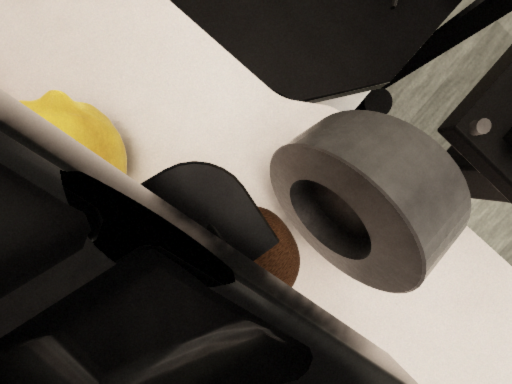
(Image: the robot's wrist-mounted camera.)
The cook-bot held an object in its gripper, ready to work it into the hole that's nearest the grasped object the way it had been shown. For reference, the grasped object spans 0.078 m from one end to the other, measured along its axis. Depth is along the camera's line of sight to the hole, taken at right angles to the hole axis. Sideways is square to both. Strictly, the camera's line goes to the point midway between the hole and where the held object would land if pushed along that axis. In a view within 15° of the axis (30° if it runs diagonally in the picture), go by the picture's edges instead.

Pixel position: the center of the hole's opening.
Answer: (323, 220)

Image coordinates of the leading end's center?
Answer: (287, 230)

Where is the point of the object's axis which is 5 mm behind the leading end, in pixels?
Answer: (279, 235)

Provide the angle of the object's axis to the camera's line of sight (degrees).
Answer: 79°

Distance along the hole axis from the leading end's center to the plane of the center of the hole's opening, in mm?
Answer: 19.0 mm

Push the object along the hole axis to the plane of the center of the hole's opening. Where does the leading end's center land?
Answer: (311, 210)

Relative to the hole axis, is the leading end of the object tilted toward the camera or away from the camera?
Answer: toward

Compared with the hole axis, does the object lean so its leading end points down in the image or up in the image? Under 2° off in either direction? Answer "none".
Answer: down

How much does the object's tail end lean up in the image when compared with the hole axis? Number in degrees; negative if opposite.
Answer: 7

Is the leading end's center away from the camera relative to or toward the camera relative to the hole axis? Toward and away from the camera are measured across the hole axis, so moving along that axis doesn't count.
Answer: away

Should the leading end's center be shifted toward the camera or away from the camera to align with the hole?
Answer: toward

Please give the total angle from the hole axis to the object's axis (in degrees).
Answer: 9°
